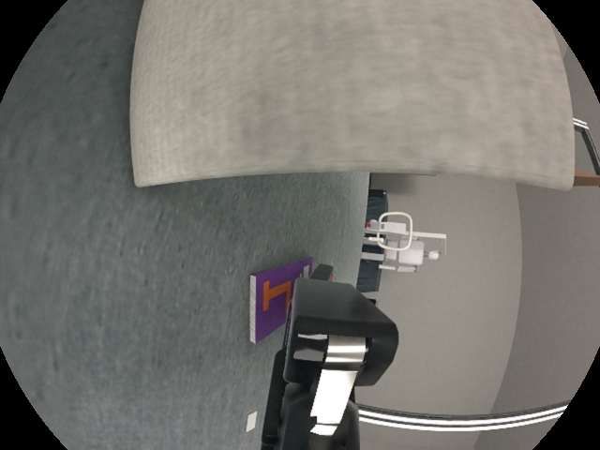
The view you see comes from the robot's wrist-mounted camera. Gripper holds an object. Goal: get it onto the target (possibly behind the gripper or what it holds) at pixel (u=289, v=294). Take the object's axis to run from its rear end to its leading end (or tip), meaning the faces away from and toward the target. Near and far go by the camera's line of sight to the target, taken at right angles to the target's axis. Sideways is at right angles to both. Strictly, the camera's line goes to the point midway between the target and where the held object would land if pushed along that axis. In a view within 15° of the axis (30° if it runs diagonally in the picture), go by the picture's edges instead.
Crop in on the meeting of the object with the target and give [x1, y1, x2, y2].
[190, 220, 360, 390]
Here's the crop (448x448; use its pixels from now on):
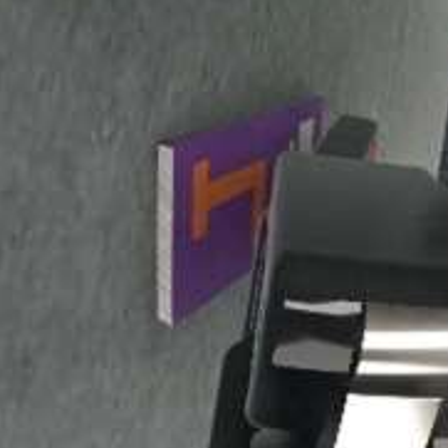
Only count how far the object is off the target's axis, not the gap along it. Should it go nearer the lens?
No
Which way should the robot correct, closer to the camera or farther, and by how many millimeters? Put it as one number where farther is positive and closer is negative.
+5.9 mm
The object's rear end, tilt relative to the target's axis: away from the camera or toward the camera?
Away
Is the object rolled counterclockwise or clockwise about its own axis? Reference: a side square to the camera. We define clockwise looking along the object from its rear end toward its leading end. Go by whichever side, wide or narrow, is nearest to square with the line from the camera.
Counterclockwise
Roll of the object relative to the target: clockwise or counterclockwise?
Counterclockwise
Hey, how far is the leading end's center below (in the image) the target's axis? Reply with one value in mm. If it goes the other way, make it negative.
8.3
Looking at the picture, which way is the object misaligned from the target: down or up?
Down
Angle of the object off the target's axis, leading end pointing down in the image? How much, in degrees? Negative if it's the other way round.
-1
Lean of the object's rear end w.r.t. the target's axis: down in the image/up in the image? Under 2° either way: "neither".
neither
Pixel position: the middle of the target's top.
(261, 195)
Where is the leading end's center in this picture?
(295, 225)
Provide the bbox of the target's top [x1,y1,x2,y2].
[172, 96, 324, 328]
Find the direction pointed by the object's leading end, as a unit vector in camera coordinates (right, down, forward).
[-0.95, -0.18, 0.24]
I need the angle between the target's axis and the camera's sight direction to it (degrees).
64°
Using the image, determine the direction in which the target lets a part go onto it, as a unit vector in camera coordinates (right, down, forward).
[-0.90, -0.07, 0.44]
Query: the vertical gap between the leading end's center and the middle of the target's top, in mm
18.6 mm
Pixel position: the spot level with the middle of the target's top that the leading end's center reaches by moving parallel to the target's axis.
(249, 214)
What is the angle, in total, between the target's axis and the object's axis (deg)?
13°
